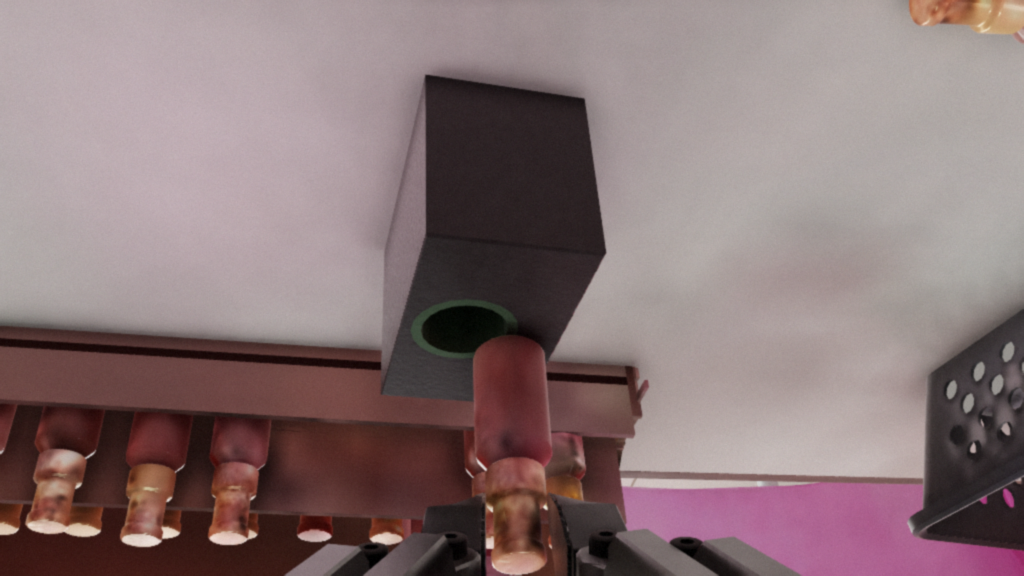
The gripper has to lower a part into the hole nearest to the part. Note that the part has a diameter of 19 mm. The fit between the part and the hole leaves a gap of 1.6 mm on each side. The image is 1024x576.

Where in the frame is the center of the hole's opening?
x=464, y=330

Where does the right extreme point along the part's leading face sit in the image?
x=544, y=351

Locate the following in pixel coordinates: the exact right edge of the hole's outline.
x=508, y=328

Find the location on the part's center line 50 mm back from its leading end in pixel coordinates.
x=518, y=531

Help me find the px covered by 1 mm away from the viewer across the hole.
2.1

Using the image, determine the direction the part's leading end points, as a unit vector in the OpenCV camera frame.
[-0.05, -0.78, 0.62]

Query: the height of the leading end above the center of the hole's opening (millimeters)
1.8 mm

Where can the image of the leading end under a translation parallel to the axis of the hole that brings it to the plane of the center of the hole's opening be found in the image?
x=508, y=347

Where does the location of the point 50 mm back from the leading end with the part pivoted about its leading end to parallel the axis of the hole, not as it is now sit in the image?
x=520, y=535

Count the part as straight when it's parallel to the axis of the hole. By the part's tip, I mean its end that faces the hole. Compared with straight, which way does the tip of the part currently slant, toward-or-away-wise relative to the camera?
Away from the camera

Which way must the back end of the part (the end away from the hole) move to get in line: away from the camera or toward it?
Away from the camera

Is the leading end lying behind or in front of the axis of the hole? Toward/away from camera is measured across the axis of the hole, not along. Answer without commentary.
Behind

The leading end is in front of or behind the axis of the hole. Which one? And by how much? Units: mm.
Behind, 9.3 mm
